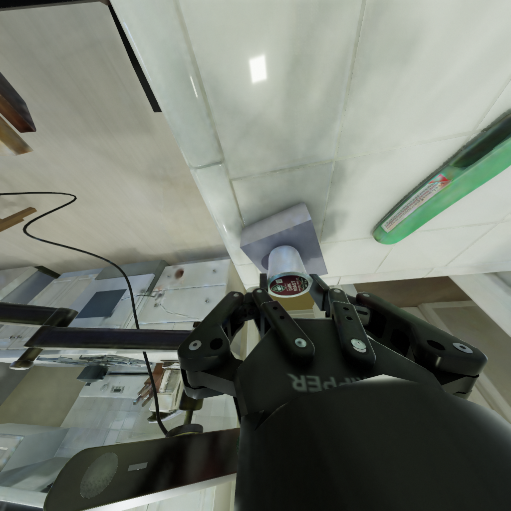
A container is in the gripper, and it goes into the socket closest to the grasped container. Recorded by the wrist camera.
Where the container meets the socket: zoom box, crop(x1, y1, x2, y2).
crop(230, 200, 330, 300)
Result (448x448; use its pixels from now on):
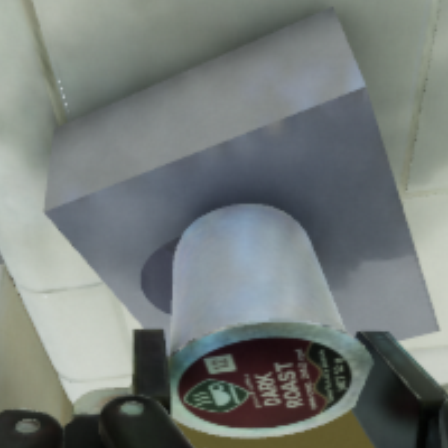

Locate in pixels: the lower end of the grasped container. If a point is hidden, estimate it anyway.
(239, 246)

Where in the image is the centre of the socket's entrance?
(211, 279)

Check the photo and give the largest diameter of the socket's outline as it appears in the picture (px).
144 px

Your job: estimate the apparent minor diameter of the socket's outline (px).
90 px

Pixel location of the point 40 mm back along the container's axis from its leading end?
(259, 365)

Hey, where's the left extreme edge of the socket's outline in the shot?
(141, 287)

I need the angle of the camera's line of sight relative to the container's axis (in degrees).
47°

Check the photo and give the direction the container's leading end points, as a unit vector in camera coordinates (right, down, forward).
[0.01, -0.73, 0.69]

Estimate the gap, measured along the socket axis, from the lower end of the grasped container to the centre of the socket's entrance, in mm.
0.4 mm

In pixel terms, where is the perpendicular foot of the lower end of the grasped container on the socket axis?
(211, 280)

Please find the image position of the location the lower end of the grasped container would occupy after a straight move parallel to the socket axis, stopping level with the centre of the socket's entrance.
(239, 245)

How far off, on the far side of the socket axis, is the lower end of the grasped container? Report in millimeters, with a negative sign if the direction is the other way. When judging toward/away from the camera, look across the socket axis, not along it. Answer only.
-13.8

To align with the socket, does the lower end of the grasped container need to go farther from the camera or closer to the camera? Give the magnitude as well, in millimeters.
farther, 13.8 mm

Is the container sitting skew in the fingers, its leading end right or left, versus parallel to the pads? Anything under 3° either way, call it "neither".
neither

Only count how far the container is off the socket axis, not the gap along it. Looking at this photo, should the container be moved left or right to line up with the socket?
It should be moved left.

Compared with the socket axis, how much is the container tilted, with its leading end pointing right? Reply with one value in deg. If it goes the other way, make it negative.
-1
